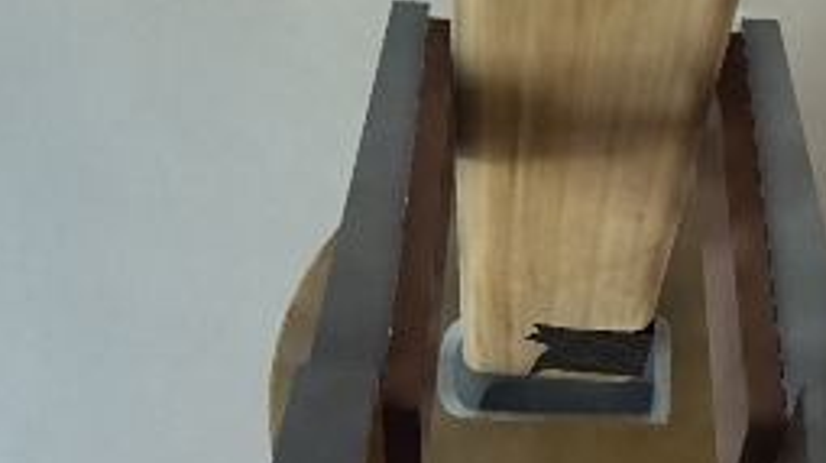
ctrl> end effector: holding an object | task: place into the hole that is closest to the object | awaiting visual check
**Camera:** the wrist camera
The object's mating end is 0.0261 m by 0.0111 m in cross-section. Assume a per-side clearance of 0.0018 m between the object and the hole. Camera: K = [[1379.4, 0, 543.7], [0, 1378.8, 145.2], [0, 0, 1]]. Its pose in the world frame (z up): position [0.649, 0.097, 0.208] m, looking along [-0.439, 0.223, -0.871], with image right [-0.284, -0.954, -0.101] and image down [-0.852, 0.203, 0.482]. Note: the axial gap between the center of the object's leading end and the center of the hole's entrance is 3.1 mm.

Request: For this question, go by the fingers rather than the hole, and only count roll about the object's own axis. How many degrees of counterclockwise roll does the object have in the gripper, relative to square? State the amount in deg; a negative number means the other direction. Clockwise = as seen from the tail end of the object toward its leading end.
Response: -1

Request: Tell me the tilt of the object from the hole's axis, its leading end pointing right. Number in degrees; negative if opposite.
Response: -7

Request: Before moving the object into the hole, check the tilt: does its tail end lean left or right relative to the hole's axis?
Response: right

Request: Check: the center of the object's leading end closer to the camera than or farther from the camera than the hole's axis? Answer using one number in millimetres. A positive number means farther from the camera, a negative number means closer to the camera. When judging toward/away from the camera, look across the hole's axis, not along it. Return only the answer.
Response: 2

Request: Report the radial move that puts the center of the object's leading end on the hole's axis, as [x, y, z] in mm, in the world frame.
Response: [-0.8, 0.1, 1.4]

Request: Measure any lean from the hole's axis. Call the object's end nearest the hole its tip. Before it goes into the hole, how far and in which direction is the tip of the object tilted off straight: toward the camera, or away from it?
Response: 4° away from the camera

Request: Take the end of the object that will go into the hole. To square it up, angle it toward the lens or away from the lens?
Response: Toward the lens

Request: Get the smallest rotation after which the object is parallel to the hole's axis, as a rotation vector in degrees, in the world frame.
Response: [-4, 2, 7]

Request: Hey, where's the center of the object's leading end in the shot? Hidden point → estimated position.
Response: (551, 347)

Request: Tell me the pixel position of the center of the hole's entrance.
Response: (553, 366)

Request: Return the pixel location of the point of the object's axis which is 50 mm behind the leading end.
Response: (570, 185)

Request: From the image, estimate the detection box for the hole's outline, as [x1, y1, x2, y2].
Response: [453, 321, 654, 415]

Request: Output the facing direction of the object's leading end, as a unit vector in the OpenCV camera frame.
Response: [-0.04, 0.50, 0.87]

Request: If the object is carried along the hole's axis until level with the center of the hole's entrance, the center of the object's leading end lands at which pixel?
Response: (553, 356)

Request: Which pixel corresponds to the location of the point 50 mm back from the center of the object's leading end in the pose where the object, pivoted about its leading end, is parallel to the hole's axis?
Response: (509, 173)

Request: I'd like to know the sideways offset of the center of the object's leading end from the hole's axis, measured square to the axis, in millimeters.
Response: 2 mm
